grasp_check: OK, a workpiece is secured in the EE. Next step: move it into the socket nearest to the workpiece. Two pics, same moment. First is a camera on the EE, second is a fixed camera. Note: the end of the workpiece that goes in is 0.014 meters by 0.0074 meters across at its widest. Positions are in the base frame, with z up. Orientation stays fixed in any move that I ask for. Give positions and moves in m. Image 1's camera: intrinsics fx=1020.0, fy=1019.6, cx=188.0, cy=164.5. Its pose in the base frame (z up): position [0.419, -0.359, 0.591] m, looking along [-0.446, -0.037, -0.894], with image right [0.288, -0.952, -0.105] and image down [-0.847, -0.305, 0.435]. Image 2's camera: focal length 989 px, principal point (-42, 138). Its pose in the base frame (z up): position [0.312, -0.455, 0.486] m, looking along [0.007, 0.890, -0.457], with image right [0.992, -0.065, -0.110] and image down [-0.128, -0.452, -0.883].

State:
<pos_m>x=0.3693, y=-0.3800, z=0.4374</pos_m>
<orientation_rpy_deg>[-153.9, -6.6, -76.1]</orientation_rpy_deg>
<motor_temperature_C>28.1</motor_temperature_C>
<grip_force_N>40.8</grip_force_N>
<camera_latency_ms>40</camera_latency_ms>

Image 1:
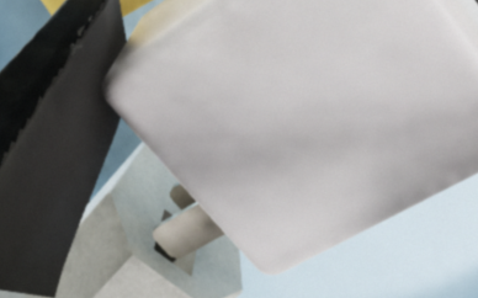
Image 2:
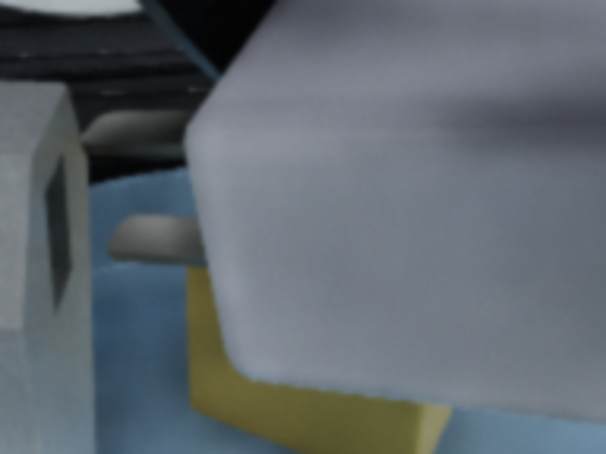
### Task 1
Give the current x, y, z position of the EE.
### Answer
x=0.3693, y=-0.3800, z=0.4374
